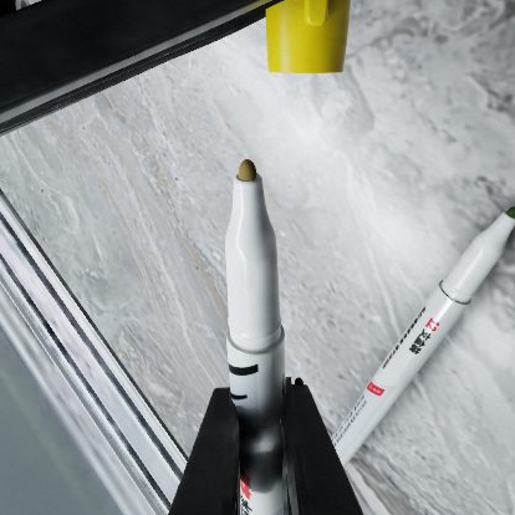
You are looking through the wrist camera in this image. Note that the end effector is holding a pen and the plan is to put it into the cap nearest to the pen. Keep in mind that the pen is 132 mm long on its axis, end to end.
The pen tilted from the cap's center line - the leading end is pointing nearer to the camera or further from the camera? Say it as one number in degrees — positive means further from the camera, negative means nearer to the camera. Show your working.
Leading end at (246, 159)
50 mm back along its center line: (258, 403)
If it were straight, that would be at (244, 453)
The difference has a component of 45.5 px further from the camera
At about 4.29 px/mm, that's 45.5 / 4.29 = 10.6 mm
Its rear end leans asin(10.6 / 50) = 12° that way, so its leading end points nearer to the camera
Answer: -12
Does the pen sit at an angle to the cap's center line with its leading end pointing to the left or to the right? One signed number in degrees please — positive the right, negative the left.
-2
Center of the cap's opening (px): (305, 71)
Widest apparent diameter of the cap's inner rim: 66 px
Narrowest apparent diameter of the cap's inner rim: 2 px
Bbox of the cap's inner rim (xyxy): [272, 70, 338, 73]
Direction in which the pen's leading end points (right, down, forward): [-0.06, -0.90, -0.43]
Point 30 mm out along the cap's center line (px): (298, 261)
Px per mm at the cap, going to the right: 6.9
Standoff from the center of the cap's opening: 12.0 mm
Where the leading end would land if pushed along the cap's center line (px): (247, 73)
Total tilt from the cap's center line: 12°
